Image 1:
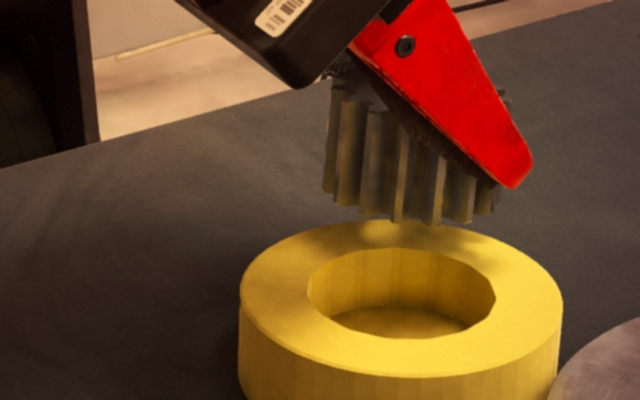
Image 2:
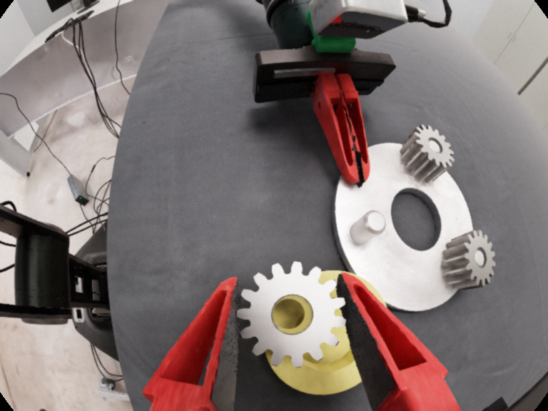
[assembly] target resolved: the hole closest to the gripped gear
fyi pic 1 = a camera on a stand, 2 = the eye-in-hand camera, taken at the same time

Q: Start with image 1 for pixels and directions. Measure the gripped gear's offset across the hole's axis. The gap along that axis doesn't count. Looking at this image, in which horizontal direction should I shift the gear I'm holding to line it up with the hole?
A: To the left.
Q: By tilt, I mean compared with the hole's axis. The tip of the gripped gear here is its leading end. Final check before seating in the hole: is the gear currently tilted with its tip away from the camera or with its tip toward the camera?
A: It is tilted with its tip 5° toward the camera.
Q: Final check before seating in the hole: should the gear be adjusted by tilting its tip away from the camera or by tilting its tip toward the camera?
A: It should be adjusted by tilting its tip 5° away from the camera.
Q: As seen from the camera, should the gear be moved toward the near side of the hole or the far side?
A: near
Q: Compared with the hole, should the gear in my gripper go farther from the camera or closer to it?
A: It should go closer to the camera.
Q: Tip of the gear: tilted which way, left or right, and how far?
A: 2° to the left
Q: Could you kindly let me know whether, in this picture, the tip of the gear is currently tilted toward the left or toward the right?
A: The tip is tilted toward the left.
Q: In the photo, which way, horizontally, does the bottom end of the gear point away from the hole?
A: Left
